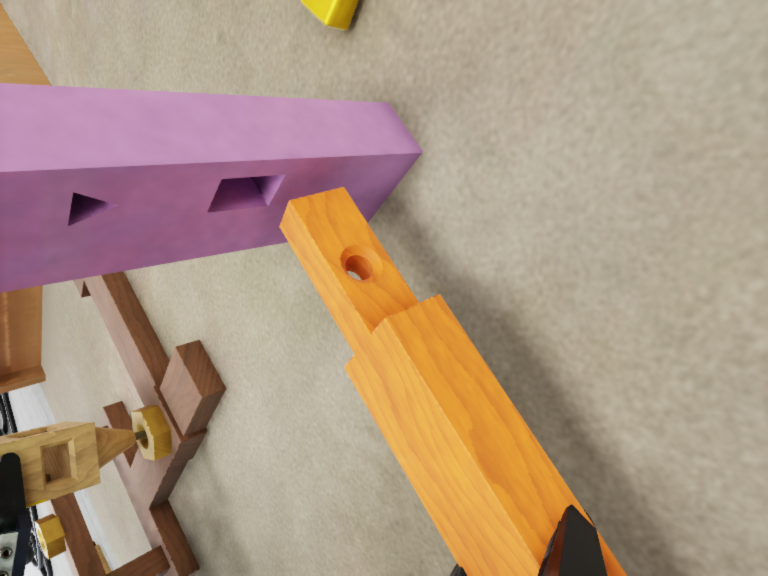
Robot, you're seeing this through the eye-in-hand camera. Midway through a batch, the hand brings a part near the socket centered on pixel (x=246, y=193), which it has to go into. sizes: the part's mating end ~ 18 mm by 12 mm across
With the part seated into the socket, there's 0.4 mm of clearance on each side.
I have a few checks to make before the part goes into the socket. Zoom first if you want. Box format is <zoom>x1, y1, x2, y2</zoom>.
<zoom>180, 90, 490, 400</zoom>
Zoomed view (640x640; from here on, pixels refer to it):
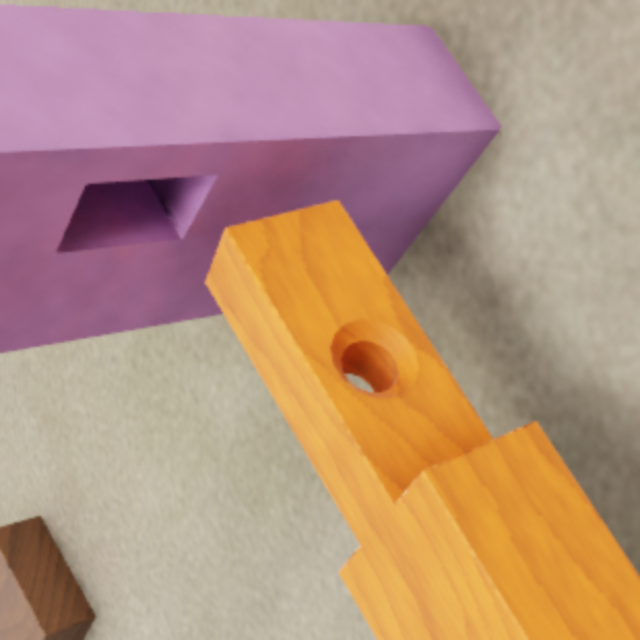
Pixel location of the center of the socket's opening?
(138, 213)
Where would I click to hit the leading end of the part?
(271, 239)
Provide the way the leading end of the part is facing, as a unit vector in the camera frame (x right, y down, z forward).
[-0.52, -0.81, 0.27]
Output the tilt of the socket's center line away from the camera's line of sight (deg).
58°
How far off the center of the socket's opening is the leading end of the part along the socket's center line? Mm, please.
7 mm
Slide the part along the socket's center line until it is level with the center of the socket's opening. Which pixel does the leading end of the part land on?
(247, 199)
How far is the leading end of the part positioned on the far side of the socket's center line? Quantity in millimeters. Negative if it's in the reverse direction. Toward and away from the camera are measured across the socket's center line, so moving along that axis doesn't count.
10
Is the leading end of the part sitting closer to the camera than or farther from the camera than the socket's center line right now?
farther
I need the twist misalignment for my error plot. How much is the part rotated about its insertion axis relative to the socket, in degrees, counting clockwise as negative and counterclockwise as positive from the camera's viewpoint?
10°
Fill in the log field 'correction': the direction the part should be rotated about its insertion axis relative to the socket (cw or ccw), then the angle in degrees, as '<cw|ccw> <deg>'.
cw 10
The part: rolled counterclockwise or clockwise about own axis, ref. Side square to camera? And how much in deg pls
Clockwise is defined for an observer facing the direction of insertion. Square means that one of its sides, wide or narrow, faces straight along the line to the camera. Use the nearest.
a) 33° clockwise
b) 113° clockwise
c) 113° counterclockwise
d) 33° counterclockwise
a
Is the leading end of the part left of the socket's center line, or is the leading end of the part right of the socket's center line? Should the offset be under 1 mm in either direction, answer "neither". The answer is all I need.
right
